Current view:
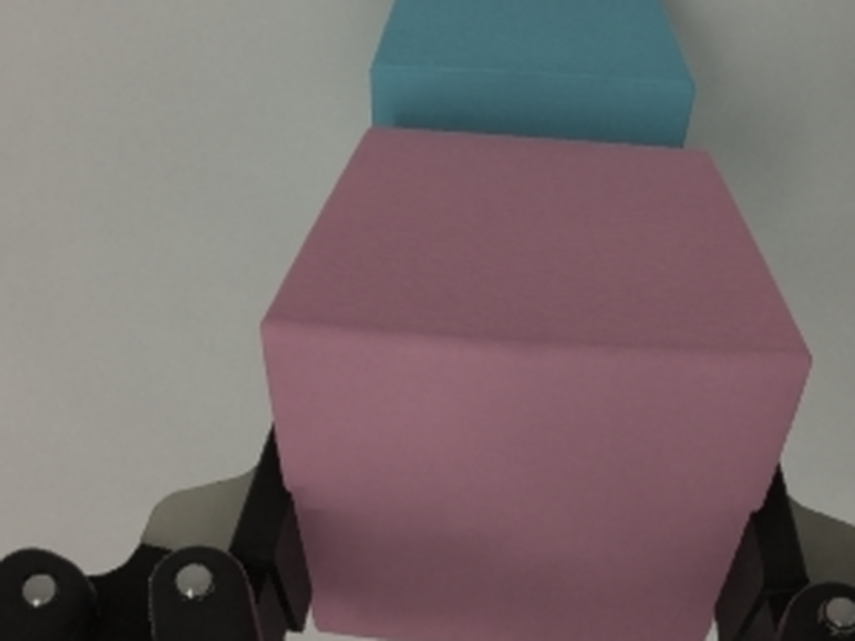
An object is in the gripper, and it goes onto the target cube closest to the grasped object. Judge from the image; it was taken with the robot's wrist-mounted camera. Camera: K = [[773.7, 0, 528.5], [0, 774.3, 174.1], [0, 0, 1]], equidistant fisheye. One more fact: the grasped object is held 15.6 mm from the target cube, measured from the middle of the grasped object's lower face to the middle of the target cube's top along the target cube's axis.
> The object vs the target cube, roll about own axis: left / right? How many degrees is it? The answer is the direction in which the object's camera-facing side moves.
0.0°
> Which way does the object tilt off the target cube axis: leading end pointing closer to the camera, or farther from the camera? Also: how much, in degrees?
11.8° farther
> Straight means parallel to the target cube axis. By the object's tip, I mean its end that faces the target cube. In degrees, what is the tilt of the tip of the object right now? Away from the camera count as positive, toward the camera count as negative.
+11.8°
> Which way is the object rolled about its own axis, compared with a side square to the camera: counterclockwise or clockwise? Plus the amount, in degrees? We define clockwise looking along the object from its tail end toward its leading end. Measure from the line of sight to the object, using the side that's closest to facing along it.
3.0° clockwise
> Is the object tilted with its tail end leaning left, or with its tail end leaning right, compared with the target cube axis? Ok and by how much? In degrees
1.2° left
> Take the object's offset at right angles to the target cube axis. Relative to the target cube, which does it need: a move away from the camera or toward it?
toward
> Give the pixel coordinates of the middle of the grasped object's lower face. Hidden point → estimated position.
(527, 284)
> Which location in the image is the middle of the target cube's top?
(523, 207)
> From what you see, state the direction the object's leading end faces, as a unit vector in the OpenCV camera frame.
[0.01, -0.41, 0.91]
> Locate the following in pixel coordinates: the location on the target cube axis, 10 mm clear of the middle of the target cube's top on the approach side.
(524, 239)
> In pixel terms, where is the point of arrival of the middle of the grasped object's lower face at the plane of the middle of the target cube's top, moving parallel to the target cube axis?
(526, 231)
